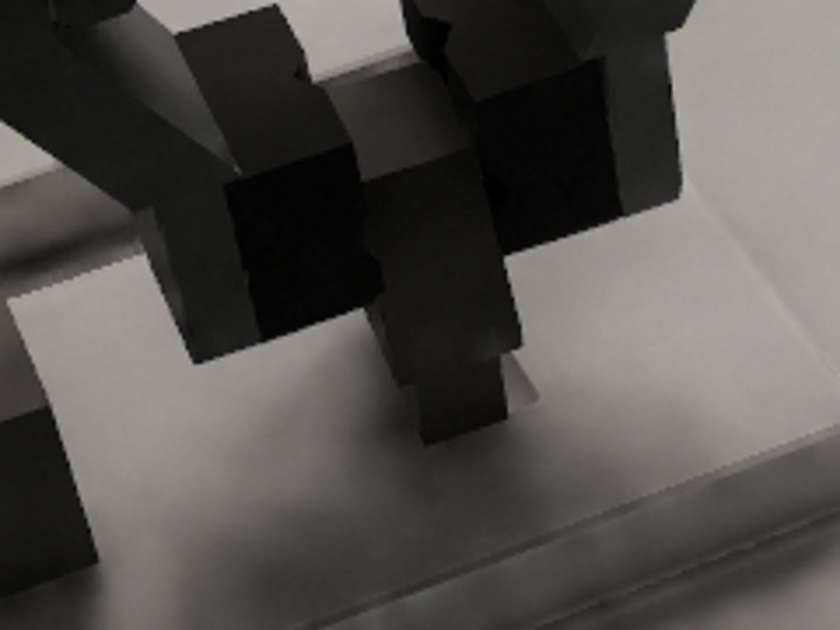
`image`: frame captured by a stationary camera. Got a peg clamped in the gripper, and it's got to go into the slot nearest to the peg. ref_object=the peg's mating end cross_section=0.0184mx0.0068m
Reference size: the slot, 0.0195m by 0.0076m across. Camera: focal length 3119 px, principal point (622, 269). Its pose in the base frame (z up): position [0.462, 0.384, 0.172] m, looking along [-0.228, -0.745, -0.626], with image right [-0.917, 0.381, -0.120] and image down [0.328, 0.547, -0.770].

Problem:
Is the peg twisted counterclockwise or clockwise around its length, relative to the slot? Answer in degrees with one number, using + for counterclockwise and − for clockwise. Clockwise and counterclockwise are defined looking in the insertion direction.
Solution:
-3
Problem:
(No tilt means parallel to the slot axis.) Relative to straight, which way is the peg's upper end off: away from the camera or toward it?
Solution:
Its upper end is off toward the camera.
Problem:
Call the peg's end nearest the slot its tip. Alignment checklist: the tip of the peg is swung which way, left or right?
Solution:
left
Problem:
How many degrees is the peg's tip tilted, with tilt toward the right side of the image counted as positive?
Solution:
-2°
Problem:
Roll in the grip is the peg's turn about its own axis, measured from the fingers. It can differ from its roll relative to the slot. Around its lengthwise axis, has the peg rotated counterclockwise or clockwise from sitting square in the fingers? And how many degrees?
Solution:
clockwise, 2°
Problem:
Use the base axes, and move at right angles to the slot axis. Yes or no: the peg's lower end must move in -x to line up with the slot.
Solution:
yes
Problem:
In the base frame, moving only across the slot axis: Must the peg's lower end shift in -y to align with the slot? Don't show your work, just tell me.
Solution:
yes
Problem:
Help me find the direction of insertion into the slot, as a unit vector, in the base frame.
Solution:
[0.00, 0.00, -1.00]
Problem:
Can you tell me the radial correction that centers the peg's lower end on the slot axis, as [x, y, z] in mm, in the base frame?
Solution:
[-2.2, -1.7, 0.0]
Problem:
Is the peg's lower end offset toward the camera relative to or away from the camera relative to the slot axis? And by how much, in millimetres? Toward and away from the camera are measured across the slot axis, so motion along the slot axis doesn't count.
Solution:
toward, 2.2 mm
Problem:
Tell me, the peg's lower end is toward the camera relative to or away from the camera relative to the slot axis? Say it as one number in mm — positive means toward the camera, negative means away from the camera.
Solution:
2.2
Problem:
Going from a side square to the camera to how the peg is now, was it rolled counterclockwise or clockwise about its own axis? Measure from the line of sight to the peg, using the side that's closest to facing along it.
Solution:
counterclockwise
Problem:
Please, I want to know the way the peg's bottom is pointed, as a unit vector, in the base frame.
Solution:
[-0.01, -0.18, -0.98]
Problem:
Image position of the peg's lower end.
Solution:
(428, 347)
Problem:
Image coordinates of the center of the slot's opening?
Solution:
(451, 344)
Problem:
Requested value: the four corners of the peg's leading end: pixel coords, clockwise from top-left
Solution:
(351, 278), (432, 252), (509, 419), (424, 447)
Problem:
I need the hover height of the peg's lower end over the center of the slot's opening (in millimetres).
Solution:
1.9 mm
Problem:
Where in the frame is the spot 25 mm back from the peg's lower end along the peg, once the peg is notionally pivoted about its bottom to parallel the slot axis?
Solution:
(374, 88)
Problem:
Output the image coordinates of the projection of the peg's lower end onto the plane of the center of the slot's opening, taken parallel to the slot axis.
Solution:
(432, 366)
